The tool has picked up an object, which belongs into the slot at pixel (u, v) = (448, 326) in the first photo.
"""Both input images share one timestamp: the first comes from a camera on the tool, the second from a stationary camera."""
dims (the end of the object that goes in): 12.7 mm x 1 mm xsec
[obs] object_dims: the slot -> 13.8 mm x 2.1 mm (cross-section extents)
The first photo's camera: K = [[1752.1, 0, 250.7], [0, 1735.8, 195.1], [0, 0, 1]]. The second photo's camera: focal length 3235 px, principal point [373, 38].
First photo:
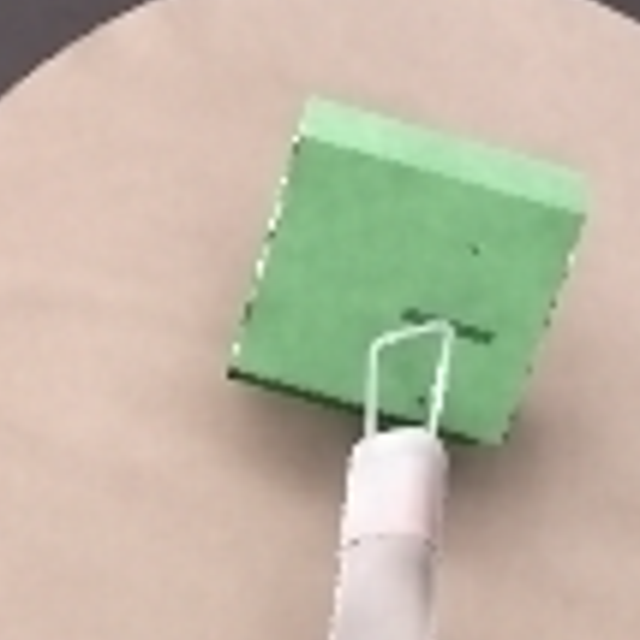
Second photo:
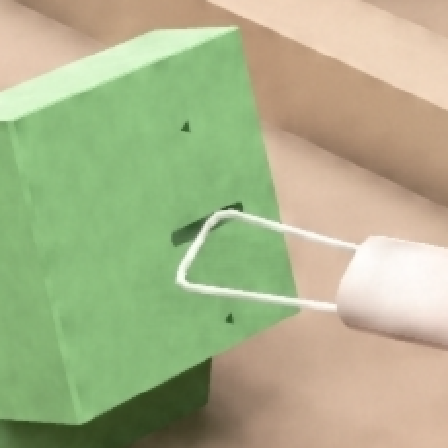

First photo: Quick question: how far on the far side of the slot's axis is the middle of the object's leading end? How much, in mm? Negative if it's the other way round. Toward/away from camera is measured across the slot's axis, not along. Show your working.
The first photo: leading end at [412, 329], slot at [448, 326]
The second photo: leading end at [191, 246], slot at [208, 223]
Let g be the gap along the axis, d the offset away from the first photo's camera, and s the offset to the right in the first photo
s ≈ -5.1 mm
In the first photo it looks 0.7 mm out along the axis: 0.45 g + 0.89 d + 0.02 s = 0.7
In the second photo it looks -2.0 mm out along the axis: 0.71 g + 0.38 d + 0.59 s = -2.0
Solving: g = 1.3 mm, d = 0.3 mm
So: 0.3
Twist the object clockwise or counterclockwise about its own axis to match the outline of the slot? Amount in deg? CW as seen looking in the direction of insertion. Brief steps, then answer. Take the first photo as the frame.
Across its leading end, its midline runs from [376, 338] to [449, 320]
Matched to the slot, that would run from [375, 319] to [449, 339]
So it's rolled about 36° counterclockwise
So: clockwise, 36 degrees
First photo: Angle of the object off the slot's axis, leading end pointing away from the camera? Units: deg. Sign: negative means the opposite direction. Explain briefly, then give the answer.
If it were straight, the object would be seen about 27° from end-on
It's seen about 36° from end-on
Its rear end leans 36 - 27 = 9° away from the camera, so its leading end points toward the camera
So: -9
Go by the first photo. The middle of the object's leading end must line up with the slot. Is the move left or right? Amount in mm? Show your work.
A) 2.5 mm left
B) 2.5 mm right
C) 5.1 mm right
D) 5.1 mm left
Leading end at [412, 329], slot at [448, 326]
Gap along the axis ≈ 1.3 mm
Pushed straight in, it lands at [412, 325]
Its miss has a component of 35.5 px left
Scale that way ≈ 6.93 px/mm
Offset = 35.5 / 6.93 = 5.1 mm
So: C
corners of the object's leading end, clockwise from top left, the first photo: [374, 336], [447, 317], [450, 323], [377, 341]
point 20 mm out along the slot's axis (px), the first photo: [445, 393]
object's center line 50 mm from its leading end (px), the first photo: [390, 572]
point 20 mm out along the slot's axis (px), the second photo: [321, 225]
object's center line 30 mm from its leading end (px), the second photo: [375, 284]
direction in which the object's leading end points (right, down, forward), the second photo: [-0.79, -0.12, 0.61]
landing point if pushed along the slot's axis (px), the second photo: [184, 246]
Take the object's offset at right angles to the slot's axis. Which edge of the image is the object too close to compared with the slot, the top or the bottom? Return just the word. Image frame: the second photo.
bottom
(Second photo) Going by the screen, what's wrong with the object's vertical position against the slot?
It's low
